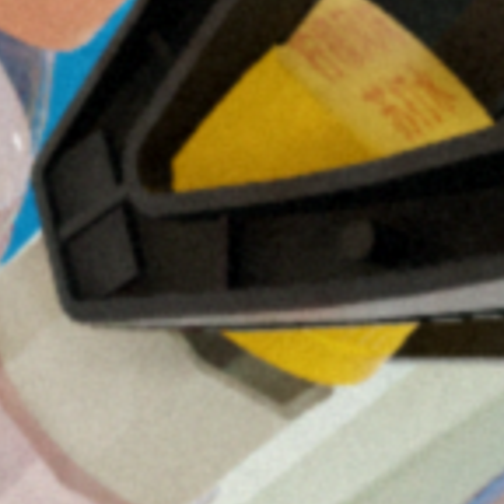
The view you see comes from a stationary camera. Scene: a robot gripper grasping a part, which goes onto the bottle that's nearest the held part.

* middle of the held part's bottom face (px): (229, 238)
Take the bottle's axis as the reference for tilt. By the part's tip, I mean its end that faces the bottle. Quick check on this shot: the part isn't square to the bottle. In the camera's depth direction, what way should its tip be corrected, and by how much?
Away from the camera, 2°
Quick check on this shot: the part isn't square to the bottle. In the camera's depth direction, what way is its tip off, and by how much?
Toward the camera, 2°
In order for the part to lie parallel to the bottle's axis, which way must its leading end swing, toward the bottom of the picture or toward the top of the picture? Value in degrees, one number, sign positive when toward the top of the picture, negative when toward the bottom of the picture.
6
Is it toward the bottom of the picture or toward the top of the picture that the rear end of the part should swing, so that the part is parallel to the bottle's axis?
down
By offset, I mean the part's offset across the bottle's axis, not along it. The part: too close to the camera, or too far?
Too far
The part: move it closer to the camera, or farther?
Closer
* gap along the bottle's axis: 2.3 mm
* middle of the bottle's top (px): (218, 287)
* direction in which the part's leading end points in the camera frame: [-0.58, 0.71, 0.40]
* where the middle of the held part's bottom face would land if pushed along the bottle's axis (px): (209, 256)
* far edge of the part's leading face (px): (281, 196)
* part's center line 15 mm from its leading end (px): (349, 108)
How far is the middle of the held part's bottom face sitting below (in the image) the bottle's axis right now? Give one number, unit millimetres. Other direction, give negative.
-2.4
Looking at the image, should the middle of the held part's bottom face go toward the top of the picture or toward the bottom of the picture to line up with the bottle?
down
